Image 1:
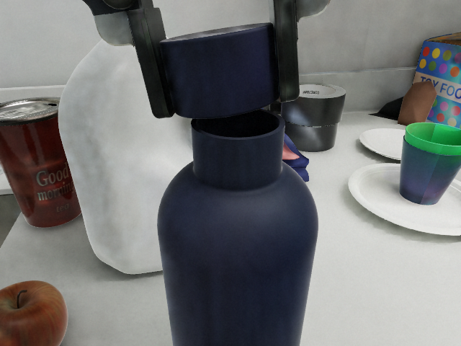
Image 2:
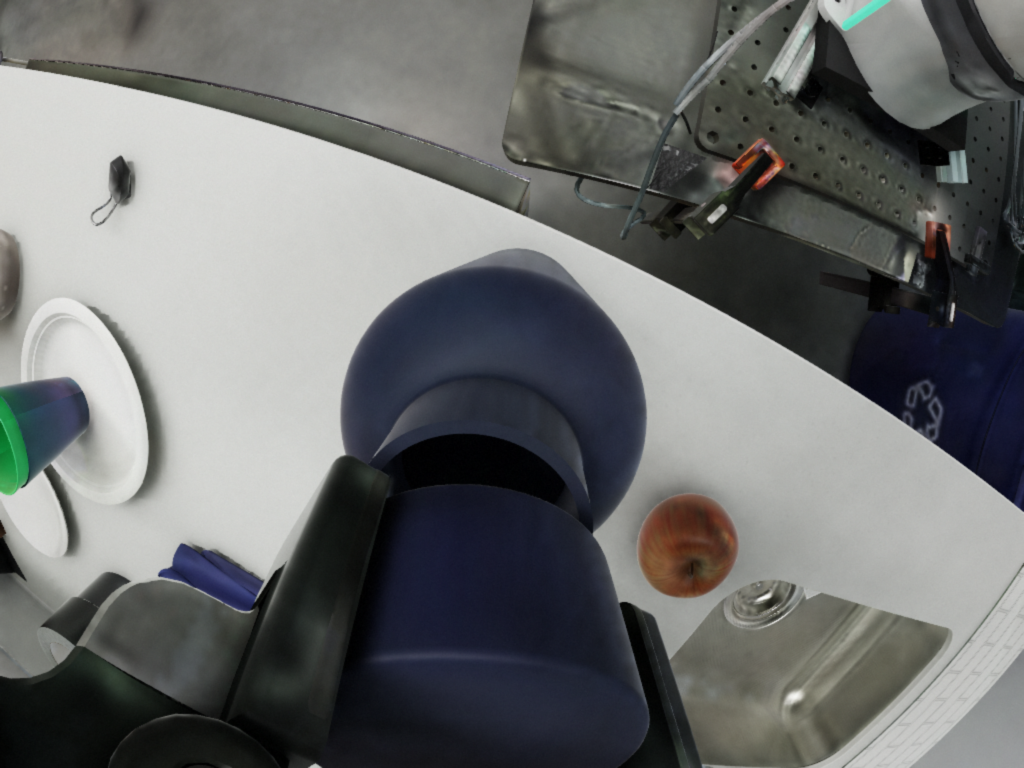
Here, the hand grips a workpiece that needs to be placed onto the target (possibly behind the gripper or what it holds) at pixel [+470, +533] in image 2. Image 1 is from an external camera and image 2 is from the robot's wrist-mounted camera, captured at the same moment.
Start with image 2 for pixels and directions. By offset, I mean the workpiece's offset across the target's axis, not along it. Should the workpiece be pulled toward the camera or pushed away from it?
pulled

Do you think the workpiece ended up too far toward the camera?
No

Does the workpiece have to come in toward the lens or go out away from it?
in

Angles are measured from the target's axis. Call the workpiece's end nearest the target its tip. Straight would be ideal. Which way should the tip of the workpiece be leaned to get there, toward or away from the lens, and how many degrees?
Away from the lens, 6°

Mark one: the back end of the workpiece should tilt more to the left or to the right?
left
